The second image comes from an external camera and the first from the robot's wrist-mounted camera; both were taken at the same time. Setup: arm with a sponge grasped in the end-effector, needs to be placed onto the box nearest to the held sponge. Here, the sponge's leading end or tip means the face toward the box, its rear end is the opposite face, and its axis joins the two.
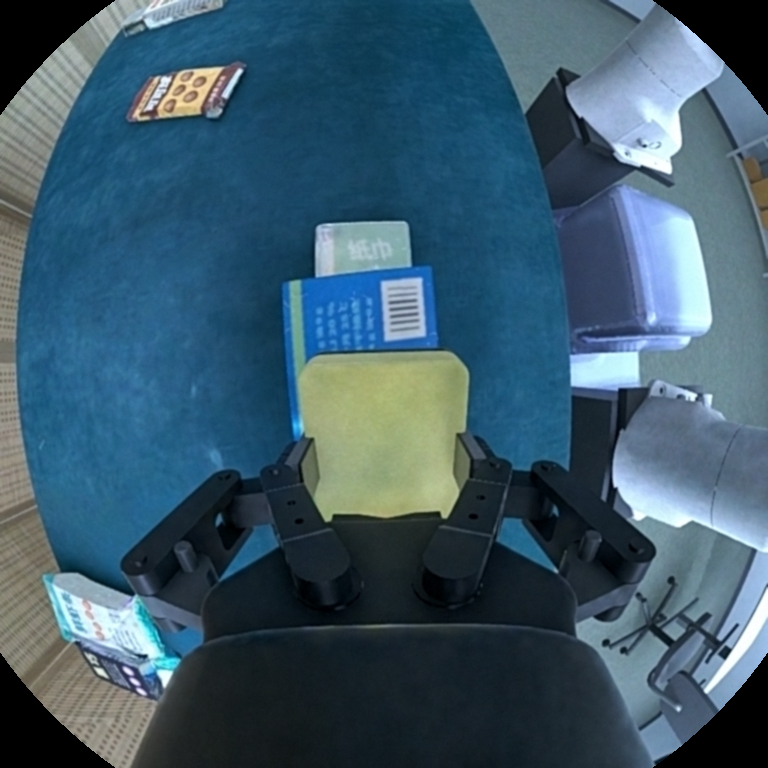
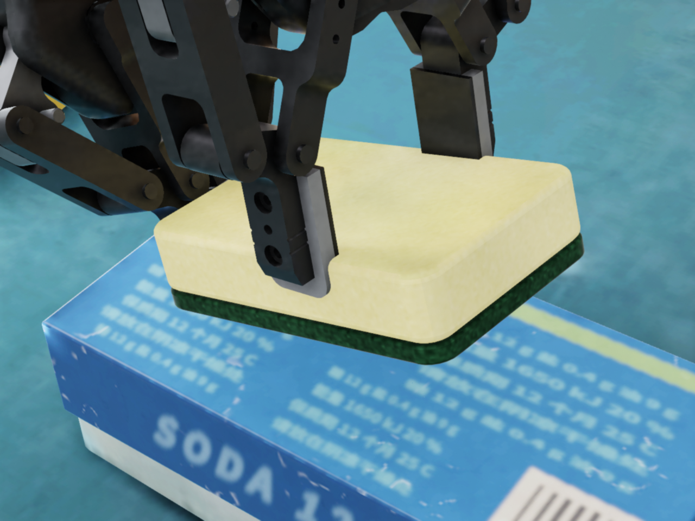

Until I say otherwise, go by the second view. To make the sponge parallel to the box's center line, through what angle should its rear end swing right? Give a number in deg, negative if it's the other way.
+8

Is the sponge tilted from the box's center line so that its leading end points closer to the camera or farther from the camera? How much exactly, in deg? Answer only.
Closer, 14 degrees

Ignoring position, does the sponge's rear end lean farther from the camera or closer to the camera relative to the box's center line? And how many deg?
Farther, 14 degrees

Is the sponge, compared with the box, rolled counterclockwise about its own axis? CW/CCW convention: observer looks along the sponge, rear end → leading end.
No

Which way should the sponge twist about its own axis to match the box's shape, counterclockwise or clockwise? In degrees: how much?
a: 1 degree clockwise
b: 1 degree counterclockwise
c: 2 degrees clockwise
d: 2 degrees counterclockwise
d

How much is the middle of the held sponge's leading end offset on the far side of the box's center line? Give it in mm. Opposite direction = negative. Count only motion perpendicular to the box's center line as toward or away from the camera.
-5.0

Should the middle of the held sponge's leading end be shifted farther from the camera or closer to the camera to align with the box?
Farther

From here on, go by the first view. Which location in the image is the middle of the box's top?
(370, 435)

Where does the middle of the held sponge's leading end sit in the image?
(385, 448)

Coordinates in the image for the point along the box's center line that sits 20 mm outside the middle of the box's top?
(371, 442)

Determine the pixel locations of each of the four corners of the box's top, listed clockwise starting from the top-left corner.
(281, 275), (432, 265), (448, 563), (317, 578)

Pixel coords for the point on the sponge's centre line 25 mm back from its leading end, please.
(386, 474)

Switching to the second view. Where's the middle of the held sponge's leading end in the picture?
(373, 278)

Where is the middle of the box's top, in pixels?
(393, 360)

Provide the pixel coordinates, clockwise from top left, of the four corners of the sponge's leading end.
(164, 307), (321, 206), (595, 248), (441, 371)

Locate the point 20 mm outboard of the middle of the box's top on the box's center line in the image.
(389, 312)

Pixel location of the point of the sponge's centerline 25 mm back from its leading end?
(355, 203)

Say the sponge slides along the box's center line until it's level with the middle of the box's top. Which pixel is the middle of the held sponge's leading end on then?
(381, 372)

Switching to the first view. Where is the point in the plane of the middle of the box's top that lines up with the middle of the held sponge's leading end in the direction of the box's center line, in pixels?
(379, 434)

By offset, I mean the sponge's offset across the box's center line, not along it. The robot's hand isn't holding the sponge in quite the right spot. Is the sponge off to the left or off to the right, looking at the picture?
It's off to the right.
